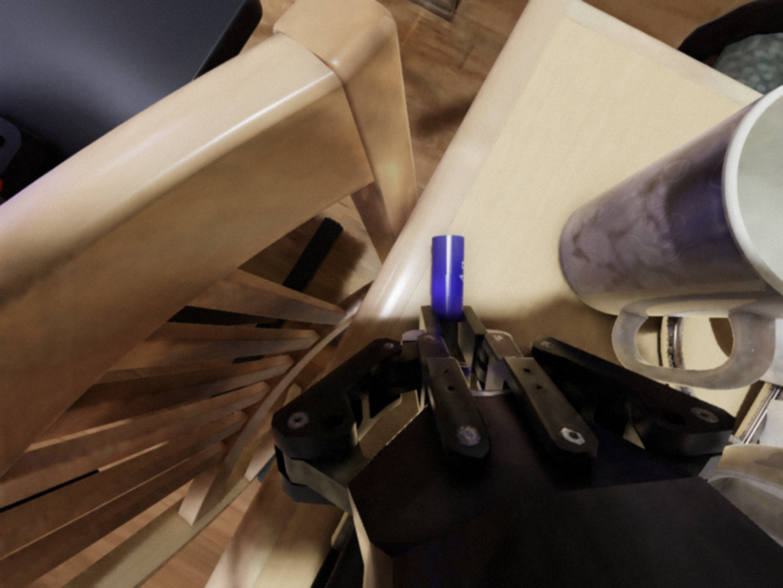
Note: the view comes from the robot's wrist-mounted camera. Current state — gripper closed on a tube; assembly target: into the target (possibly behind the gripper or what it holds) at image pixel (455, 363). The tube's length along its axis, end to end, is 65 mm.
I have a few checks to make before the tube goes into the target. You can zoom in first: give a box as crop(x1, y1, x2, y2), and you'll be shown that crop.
crop(410, 290, 520, 400)
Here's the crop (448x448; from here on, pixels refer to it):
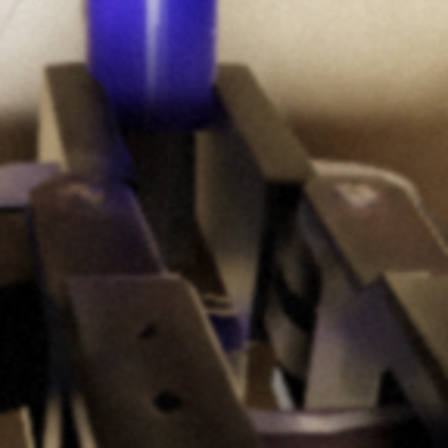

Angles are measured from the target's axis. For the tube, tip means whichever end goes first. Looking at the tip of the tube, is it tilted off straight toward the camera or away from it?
Away

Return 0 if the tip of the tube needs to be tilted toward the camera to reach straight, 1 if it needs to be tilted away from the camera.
0

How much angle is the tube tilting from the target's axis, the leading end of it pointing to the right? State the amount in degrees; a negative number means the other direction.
3.4

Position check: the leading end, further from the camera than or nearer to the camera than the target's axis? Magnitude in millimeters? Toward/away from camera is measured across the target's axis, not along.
Hard to tell from this view: somewhere between 9.0 mm nearer and 3.0 mm further. A closer look or another angle would help.

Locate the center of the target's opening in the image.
(184, 300)

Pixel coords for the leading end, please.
(146, 257)

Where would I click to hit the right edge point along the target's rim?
(240, 308)

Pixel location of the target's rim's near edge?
(184, 309)

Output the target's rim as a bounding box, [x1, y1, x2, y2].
[129, 290, 239, 311]

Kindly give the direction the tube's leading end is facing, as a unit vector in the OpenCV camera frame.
[-0.02, 1.00, 0.00]

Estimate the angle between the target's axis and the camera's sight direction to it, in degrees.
81.8

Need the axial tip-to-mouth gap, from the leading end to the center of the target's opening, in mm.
5.5

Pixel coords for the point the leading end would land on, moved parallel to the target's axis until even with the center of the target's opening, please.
(143, 298)
